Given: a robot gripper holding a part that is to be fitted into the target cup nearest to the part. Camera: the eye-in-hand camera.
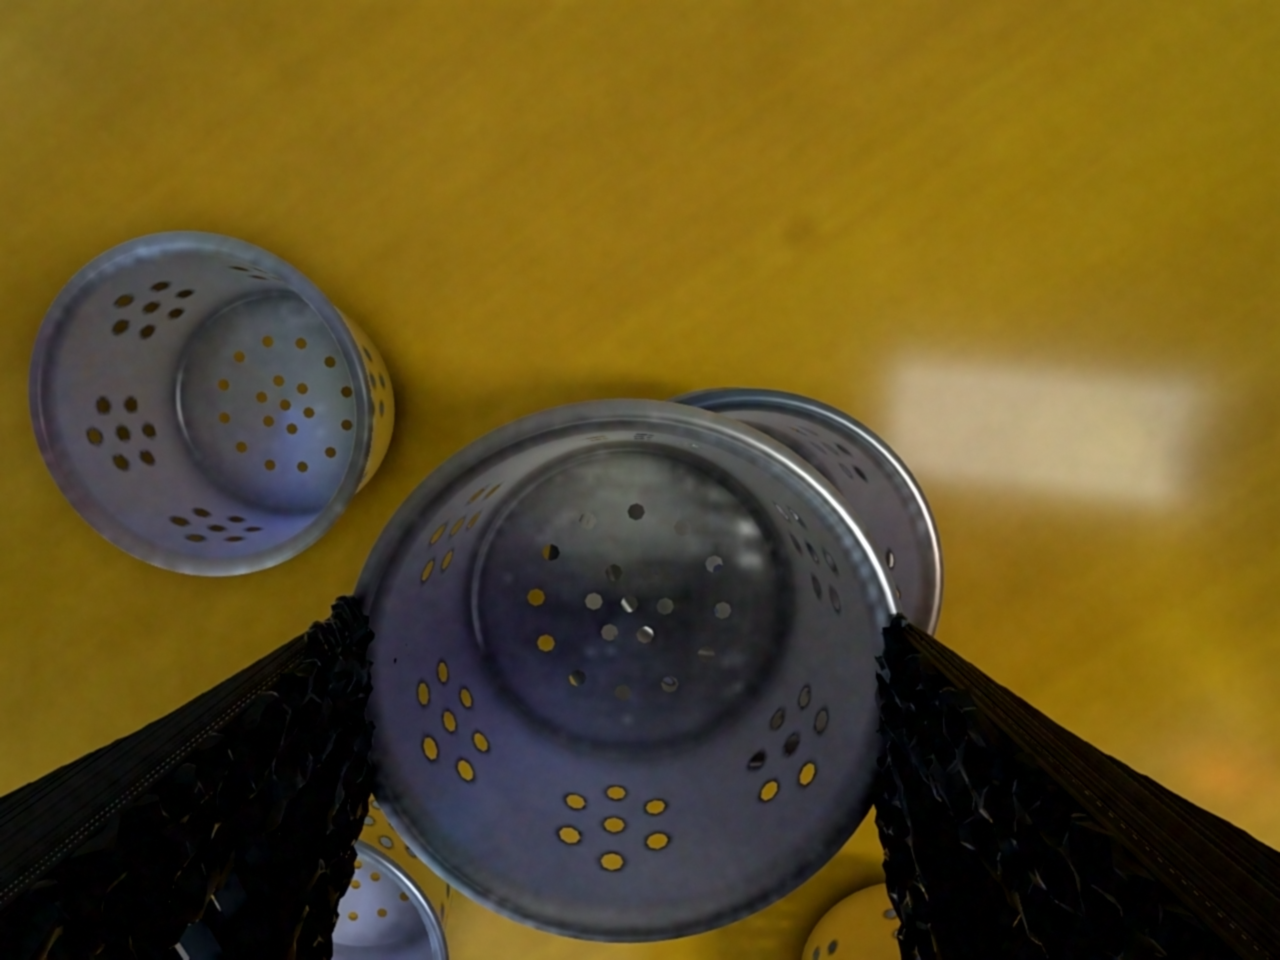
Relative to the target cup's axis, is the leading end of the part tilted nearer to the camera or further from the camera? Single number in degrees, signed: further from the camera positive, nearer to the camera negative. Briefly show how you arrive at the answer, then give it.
If it were straight, the part would be seen about 18° from end-on
It's seen about 17° from end-on
Its rear end leans 18 - 17 = 1° nearer to the camera, so its leading end points further from the camera
Answer: +1
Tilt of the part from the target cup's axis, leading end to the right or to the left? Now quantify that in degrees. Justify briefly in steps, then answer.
Leading end at (629, 602)
30 mm back along its center line: (626, 668)
If it were straight, that would be at (624, 671)
The difference has a component of 2.8 px to the right
At about 7.18 px/mm, that's 2.8 / 7.18 = 0.4 mm
Its rear end leans asin(0.4 / 30) = 1° that way, so its leading end points to the left
Answer: left, 1°
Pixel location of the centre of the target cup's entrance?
(744, 590)
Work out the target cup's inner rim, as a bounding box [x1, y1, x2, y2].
[563, 409, 925, 759]
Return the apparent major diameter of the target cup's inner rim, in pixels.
365 px
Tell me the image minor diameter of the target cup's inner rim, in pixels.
347 px
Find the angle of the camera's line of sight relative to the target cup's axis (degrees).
19°
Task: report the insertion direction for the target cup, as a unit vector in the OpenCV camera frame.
[0.01, -0.14, 0.99]
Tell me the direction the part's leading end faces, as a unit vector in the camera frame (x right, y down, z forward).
[0.00, -0.12, 0.99]
